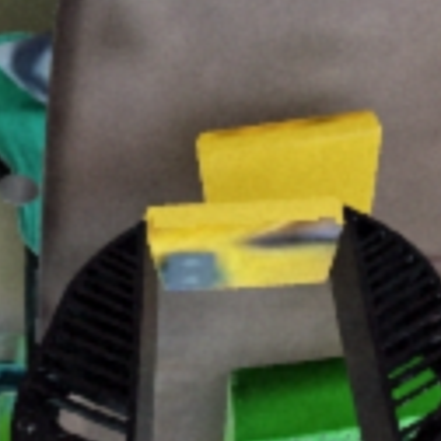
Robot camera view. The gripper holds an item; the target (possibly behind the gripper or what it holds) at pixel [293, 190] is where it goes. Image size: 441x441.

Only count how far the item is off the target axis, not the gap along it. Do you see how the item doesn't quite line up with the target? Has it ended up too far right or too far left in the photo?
It's ended up too far left.

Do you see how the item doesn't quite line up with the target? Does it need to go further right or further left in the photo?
It needs to go further right.

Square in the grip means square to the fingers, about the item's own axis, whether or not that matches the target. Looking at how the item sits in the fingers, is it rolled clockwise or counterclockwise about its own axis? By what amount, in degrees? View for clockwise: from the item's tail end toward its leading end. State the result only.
0.2° clockwise

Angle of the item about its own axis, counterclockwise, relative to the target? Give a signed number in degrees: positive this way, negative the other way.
-2.4

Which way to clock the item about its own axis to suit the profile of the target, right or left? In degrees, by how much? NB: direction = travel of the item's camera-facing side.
2.4° left

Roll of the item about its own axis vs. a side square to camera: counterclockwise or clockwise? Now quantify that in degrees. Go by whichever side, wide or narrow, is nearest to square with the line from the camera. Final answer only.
1.6° clockwise

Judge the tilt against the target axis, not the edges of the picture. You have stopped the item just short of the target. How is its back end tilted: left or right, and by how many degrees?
Left, 5.6°

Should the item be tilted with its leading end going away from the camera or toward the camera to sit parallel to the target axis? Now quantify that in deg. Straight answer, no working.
9.3° away

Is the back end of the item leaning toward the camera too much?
No

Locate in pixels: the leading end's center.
(243, 234)

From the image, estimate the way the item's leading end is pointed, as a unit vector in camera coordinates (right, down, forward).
[-0.06, -0.82, 0.57]

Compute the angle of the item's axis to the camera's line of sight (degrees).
63.8

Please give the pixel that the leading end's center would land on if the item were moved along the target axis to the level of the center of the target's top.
(239, 208)

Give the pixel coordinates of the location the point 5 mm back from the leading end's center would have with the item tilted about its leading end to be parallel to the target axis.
(246, 252)

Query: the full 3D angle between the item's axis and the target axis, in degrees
10.8
